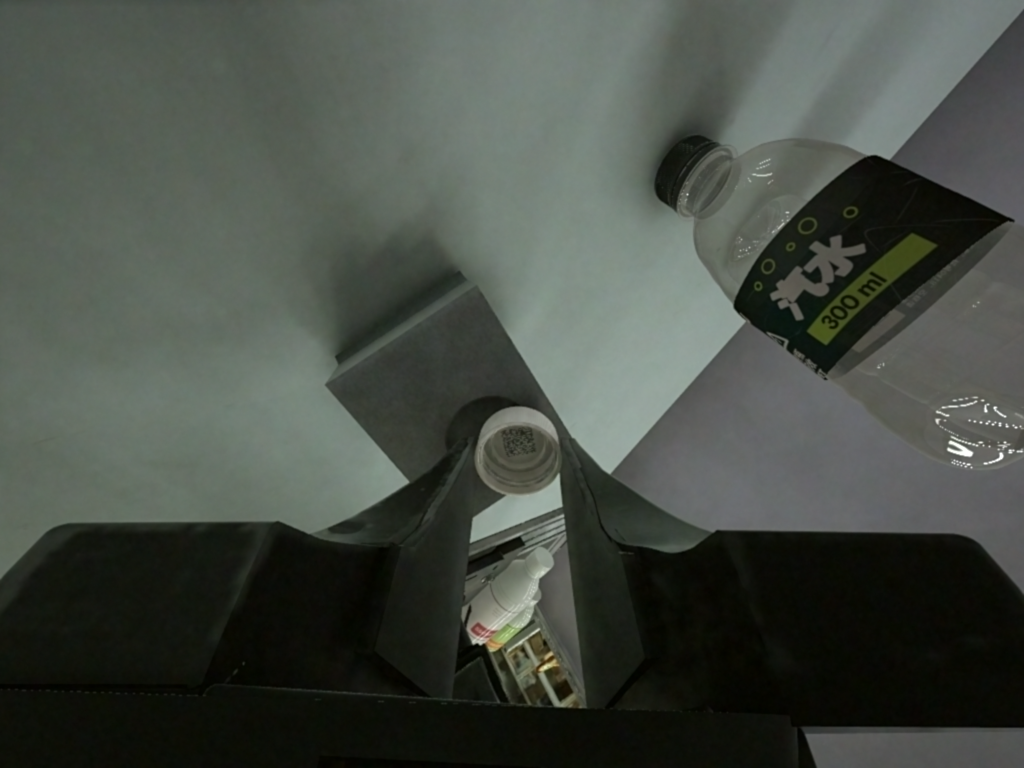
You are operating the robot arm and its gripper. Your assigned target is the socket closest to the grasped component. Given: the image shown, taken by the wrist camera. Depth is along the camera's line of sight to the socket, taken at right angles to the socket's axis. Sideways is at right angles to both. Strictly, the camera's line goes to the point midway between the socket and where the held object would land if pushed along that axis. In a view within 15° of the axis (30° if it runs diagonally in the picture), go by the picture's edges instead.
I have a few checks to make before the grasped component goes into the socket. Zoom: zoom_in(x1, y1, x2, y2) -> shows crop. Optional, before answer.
zoom_in(360, 300, 610, 550)
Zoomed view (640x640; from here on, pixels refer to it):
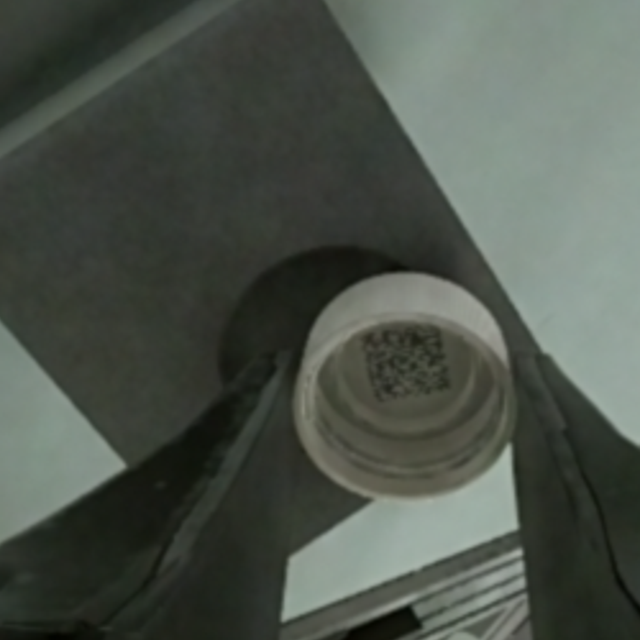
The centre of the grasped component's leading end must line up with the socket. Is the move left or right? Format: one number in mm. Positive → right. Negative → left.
-9
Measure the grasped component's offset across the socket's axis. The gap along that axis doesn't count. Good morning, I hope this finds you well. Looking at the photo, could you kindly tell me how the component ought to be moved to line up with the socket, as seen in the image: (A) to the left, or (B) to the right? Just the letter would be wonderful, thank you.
A
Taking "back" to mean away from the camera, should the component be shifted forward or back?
forward
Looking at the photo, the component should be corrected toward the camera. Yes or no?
Yes
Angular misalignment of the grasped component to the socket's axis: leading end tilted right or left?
Right
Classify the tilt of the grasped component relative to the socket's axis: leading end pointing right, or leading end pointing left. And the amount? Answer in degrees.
15° right
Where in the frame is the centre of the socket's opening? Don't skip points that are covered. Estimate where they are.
[332, 352]
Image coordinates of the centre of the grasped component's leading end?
[406, 358]
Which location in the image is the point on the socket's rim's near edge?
[285, 258]
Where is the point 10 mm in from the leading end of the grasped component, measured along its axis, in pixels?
[404, 395]
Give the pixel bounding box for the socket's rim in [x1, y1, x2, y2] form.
[218, 245, 441, 452]
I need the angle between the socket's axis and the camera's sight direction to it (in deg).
27
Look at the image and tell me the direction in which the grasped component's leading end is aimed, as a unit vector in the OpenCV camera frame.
[0.03, -0.38, 0.93]
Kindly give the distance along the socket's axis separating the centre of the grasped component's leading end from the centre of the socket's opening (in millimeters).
4
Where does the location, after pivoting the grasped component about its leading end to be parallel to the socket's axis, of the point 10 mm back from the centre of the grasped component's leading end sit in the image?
[423, 389]
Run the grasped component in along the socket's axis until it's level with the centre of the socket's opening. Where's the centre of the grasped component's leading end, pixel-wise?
[399, 347]
